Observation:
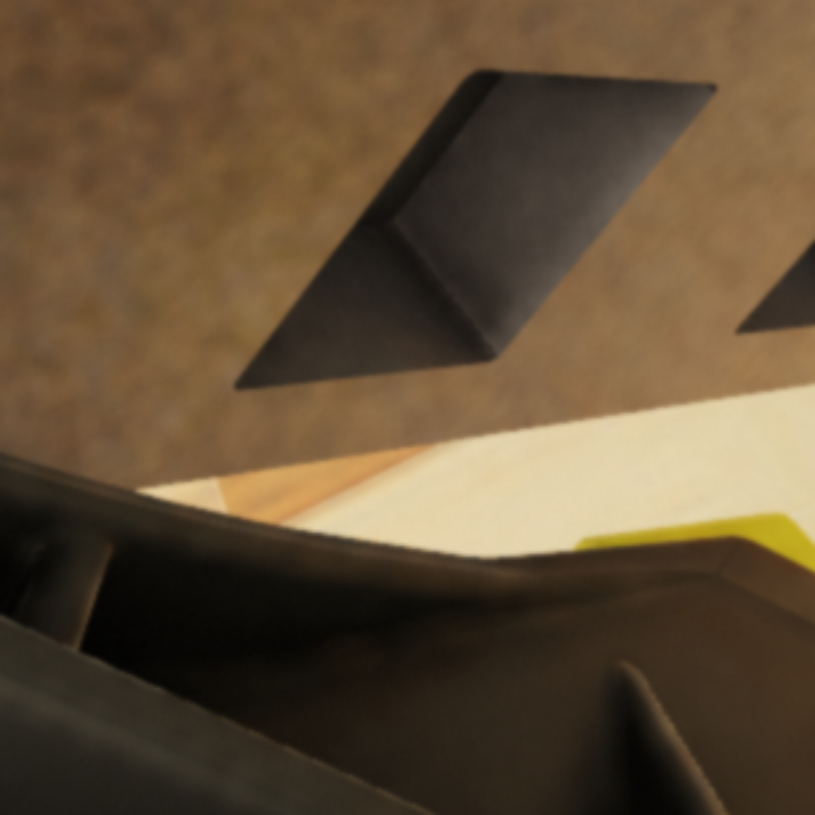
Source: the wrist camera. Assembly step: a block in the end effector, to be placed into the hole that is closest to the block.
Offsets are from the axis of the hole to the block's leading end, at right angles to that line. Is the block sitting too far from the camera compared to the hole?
Yes
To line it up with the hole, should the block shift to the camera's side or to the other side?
the camera's side
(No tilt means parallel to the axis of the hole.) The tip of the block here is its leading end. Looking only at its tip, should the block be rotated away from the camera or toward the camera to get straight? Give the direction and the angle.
Toward the camera, 8°
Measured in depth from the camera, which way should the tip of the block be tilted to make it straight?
Toward the camera
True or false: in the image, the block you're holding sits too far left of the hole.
True
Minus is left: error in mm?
-14 mm
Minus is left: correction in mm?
14 mm
